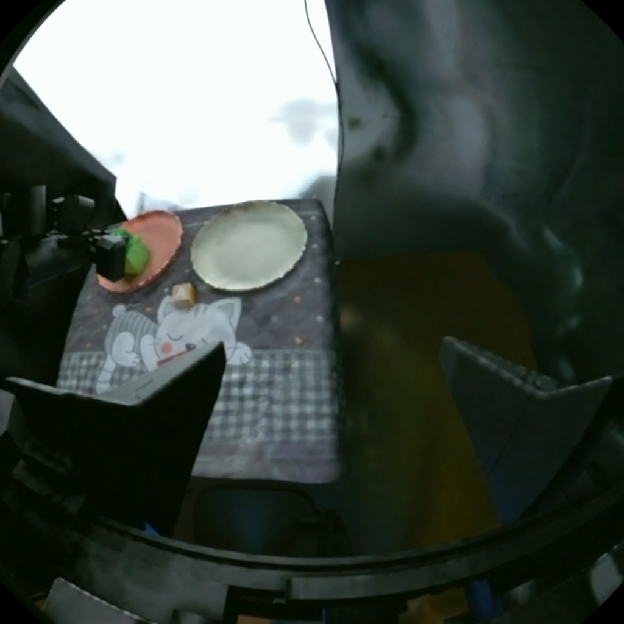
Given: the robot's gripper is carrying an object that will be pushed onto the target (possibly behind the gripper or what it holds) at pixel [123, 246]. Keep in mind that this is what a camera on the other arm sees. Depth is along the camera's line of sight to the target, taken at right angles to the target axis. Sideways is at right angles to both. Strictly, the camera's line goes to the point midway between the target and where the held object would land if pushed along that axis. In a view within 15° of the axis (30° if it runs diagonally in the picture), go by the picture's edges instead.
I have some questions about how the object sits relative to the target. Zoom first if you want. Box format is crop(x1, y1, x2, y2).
crop(80, 200, 180, 300)
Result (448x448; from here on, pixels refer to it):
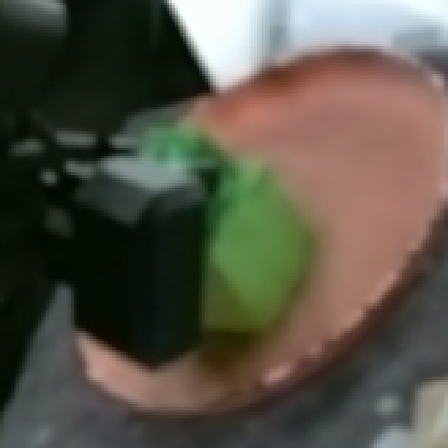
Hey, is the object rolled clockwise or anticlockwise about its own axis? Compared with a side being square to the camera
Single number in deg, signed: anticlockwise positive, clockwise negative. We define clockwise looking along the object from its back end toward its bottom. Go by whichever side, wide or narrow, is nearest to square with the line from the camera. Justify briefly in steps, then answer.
Across its bottom, its midline runs from (185, 236) to (213, 166)
Square to the camera, that would run from (174, 231) to (225, 171)
So it's rolled about 28° anticlockwise
=> 28
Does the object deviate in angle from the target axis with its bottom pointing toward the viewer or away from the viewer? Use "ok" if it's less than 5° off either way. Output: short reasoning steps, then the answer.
If it were straight, the object would be seen about 55° from end-on
It's seen about 46° from end-on
Its back end leans 55 - 46 = 9° toward the viewer, so its bottom points away from the viewer
=> away
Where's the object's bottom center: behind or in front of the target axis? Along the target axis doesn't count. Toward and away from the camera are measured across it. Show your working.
Bottom at (199, 201), target at (196, 207)
Gap along the axis ≈ 5.6 mm
Pushed straight on, it lands at (206, 209)
Its miss has a component of 8.2 px toward the viewer
Scale that way ≈ 1.34 px/mm
Offset = 8.2 / 1.34 = 6.1 mm
=> in front
